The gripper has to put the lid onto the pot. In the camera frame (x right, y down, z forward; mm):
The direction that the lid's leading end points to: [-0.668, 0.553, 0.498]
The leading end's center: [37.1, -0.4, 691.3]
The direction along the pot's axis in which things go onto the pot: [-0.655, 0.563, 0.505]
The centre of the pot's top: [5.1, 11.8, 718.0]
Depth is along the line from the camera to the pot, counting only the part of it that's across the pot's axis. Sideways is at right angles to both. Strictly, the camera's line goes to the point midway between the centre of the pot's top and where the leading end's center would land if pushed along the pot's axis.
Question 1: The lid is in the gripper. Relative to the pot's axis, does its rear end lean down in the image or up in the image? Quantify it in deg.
1° down
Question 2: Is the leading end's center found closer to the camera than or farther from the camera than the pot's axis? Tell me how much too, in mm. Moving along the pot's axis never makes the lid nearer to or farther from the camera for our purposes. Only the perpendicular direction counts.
6.4 mm closer
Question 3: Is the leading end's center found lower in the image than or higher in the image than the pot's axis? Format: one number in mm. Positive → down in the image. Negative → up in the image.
11.7
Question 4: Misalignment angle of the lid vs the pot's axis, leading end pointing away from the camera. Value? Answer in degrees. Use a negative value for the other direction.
-1
